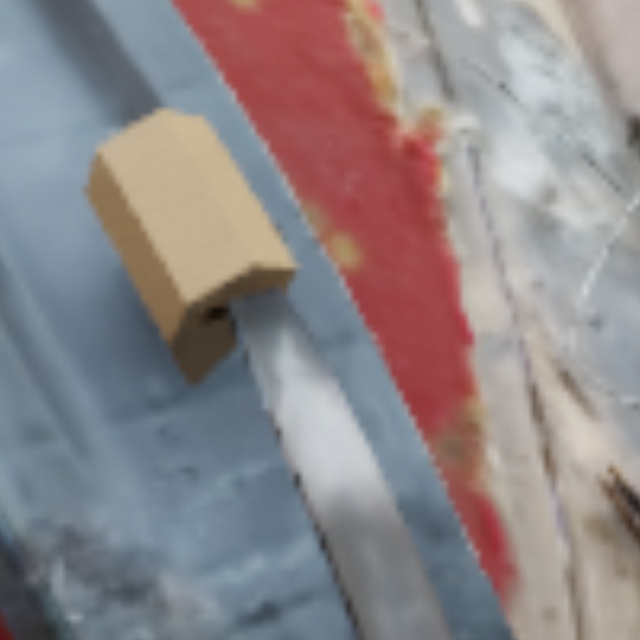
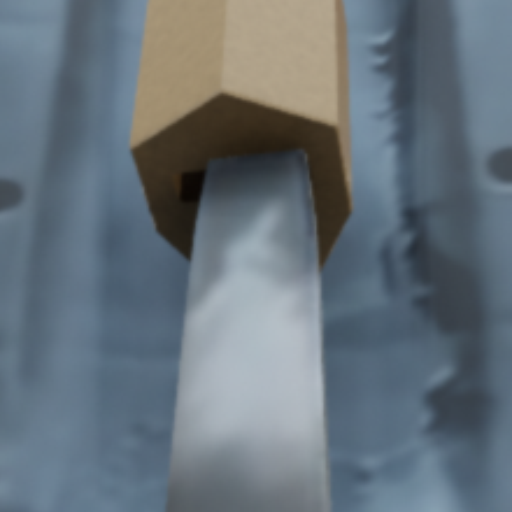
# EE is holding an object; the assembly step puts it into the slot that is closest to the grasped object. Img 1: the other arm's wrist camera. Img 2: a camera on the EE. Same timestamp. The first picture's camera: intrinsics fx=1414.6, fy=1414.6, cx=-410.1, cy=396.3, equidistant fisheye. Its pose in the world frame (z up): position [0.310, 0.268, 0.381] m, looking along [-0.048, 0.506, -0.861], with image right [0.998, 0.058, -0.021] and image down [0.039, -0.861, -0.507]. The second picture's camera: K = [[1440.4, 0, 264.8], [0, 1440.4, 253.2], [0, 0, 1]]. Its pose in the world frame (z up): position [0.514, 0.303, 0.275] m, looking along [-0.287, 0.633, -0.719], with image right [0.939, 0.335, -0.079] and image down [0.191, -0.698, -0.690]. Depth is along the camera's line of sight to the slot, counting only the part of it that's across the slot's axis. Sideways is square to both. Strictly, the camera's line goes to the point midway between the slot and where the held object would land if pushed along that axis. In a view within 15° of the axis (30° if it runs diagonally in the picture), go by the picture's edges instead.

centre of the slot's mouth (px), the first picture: x=233, y=308
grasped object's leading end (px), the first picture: x=251, y=295
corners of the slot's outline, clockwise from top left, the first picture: x=199, y=312, x=274, y=288, x=266, y=303, x=192, y=327
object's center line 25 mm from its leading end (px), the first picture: x=296, y=389
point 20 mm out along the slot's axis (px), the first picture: x=272, y=378
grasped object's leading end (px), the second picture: x=257, y=158
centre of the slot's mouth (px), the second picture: x=243, y=181
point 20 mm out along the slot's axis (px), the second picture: x=238, y=276
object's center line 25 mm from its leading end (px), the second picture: x=253, y=290
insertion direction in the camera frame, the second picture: [0.02, -0.72, 0.69]
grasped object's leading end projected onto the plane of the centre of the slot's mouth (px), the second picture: x=257, y=155
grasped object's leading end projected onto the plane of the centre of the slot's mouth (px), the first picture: x=250, y=292
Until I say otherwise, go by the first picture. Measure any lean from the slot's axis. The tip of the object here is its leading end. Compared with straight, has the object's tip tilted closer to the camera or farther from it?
Closer to the camera.
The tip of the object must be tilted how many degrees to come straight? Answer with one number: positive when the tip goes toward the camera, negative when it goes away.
-4°
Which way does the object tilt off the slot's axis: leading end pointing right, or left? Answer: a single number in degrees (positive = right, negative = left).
3
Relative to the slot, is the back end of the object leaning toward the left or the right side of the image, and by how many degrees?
Toward the left side, 3 degrees
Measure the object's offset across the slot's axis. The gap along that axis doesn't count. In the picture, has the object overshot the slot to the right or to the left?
It has overshot to the right.
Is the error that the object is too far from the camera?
No
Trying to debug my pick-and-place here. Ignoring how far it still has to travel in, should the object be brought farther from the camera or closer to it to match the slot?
Farther
